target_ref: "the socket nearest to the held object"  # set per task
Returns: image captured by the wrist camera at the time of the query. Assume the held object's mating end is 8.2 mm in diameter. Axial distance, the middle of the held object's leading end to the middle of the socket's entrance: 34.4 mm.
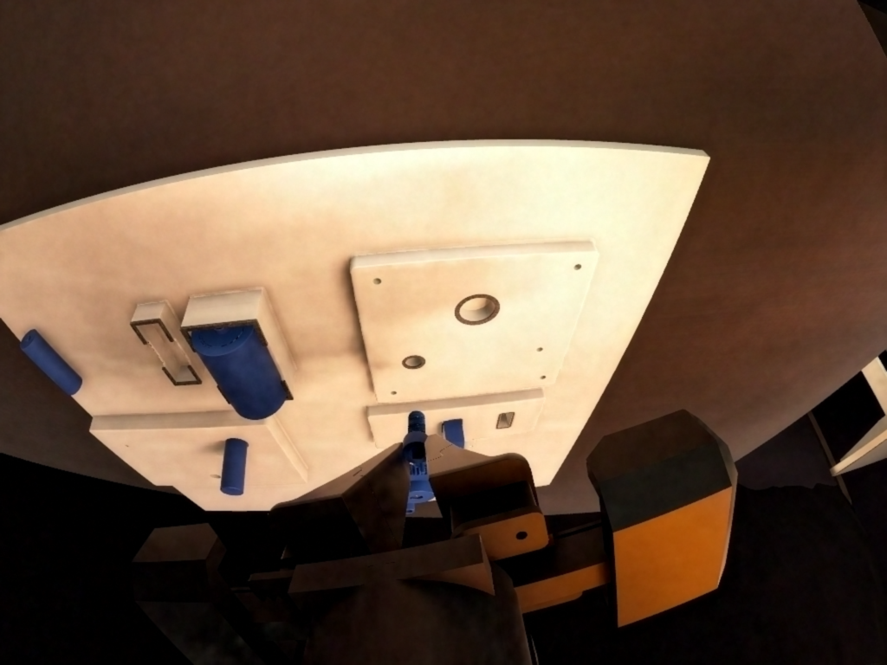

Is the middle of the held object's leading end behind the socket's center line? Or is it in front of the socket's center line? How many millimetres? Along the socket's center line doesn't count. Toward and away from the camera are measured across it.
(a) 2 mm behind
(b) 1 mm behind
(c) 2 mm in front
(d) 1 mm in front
c

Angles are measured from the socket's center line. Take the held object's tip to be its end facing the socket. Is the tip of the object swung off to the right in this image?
Yes.

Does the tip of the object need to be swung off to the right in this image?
No.

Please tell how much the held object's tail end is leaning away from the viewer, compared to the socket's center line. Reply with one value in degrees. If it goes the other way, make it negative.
-27

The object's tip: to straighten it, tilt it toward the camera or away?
Toward, by 27°.

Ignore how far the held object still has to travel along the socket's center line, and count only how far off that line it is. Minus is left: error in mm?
-2 mm

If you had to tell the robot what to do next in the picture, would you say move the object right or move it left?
I'd say move it right.

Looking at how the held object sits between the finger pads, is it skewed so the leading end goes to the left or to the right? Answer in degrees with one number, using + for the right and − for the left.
1
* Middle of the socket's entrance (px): [413, 362]
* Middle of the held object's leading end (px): [416, 416]
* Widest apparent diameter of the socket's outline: 16 px
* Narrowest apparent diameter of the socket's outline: 10 px
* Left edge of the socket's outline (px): [405, 363]
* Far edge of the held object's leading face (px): [417, 423]
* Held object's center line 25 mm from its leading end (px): [416, 448]
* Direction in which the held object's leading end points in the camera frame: [-0.05, -0.40, 0.91]
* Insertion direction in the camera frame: [-0.12, -0.77, 0.63]
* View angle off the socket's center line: 54 degrees
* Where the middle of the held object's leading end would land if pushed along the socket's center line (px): [410, 360]
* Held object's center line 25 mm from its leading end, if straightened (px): [421, 463]
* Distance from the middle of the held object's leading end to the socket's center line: 3 mm
